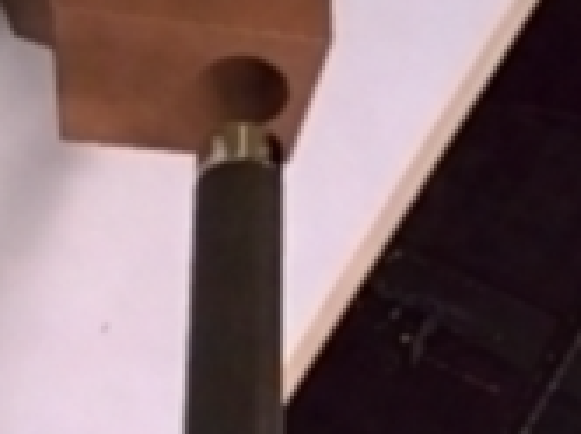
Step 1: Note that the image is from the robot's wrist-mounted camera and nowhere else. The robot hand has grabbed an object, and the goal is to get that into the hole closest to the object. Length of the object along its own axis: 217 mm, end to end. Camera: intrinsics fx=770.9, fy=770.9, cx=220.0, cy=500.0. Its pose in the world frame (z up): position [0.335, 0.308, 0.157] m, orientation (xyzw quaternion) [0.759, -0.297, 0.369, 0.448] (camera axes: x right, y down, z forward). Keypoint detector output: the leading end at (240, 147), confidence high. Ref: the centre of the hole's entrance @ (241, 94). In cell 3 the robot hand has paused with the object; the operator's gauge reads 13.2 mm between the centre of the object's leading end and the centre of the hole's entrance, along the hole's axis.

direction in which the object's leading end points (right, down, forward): [0.00, -0.98, 0.21]
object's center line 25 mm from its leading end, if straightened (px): (241, 253)
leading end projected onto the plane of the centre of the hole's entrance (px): (240, 94)
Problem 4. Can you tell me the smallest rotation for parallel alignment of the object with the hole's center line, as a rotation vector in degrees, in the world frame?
[-1, 0, -1]
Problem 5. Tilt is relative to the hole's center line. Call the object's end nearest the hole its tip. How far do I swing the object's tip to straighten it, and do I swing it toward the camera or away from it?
2°, away from the camera
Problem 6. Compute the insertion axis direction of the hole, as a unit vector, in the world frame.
[0.83, 0.19, -0.53]
